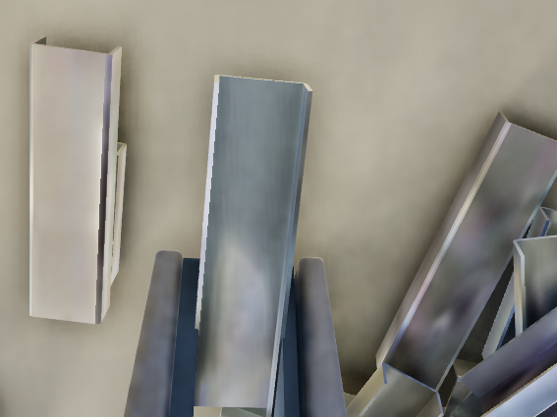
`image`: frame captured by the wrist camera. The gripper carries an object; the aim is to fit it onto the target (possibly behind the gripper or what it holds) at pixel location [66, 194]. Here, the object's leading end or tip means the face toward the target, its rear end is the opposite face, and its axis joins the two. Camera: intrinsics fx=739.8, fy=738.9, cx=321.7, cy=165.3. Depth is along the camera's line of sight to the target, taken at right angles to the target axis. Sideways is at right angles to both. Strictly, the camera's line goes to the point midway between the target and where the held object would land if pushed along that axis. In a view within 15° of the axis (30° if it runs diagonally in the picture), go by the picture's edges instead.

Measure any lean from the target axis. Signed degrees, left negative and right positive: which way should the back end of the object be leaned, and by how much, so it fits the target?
-4.5°
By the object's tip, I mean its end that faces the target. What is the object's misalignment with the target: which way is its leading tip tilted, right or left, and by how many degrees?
Left, 4.5 degrees
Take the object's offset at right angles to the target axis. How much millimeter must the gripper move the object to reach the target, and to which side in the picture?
27.9 mm to the left
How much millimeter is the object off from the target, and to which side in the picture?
27.9 mm to the right
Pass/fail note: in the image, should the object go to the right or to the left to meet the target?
To the left
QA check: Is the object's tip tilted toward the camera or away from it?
The tip is tilted 8.4° away from the camera.
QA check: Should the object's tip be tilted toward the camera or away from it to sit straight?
The tip should be tilted 8.4° toward the camera.
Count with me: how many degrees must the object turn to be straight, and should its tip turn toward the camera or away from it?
8.4 degrees, toward the camera.
